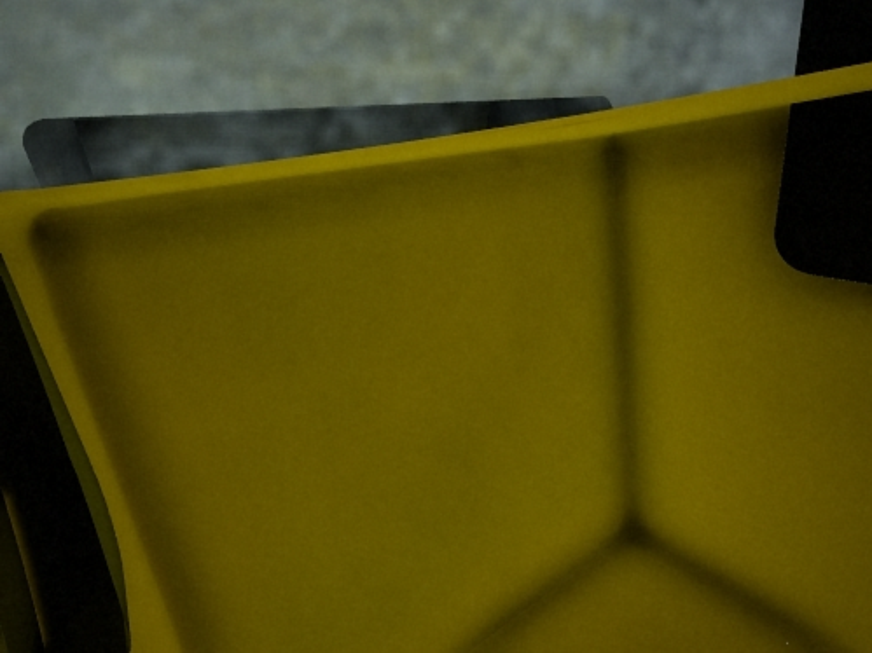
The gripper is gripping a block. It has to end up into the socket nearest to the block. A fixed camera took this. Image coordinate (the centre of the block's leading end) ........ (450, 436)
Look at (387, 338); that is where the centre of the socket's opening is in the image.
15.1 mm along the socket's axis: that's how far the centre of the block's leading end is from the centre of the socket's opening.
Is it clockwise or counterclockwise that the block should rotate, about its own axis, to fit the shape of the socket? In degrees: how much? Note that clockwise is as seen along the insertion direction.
clockwise, 1°
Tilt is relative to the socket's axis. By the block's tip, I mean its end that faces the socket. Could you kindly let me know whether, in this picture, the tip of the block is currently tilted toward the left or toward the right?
The tip is tilted toward the left.
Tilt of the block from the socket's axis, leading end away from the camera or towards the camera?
away
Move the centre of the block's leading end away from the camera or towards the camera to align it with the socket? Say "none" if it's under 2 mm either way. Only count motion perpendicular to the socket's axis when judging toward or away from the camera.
none
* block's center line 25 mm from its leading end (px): (707, 602)
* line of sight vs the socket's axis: 45°
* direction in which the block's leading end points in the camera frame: [-0.55, -0.16, 0.82]
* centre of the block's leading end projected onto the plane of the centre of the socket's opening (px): (389, 339)
